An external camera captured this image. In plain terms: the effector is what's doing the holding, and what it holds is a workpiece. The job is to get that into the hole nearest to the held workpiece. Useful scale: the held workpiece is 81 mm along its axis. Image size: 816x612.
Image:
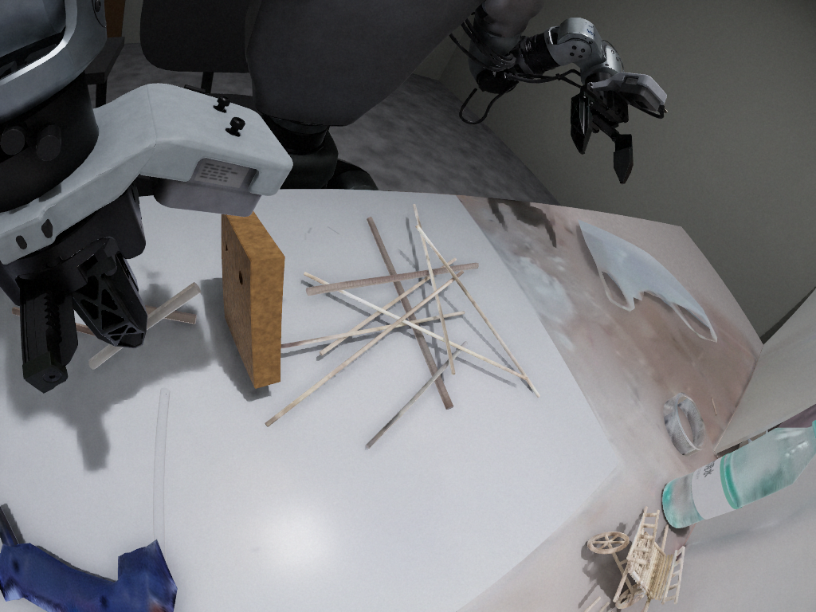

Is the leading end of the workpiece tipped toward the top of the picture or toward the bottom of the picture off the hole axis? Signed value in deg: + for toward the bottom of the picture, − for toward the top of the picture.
-22
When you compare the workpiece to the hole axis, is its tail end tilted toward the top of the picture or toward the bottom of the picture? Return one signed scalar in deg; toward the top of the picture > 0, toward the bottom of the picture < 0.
-22
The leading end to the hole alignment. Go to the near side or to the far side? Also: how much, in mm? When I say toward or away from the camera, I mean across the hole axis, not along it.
Unclear from this view: probably between 9.0 mm to the near side and 3.0 mm to the far side. A closer look or another angle would help.
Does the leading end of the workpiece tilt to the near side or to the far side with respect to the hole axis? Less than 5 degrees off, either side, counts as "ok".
Near side
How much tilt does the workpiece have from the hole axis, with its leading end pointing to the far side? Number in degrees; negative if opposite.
-20
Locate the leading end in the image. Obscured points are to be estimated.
(197, 287)
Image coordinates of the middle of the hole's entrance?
(240, 278)
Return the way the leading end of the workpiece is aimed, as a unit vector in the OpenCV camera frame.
[0.83, -0.51, 0.21]
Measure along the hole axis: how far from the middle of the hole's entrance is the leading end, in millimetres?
23.9 mm
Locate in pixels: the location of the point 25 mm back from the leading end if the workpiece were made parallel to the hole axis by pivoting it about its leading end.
(151, 296)
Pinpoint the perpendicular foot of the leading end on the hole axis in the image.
(197, 285)
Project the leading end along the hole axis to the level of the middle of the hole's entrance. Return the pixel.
(240, 280)
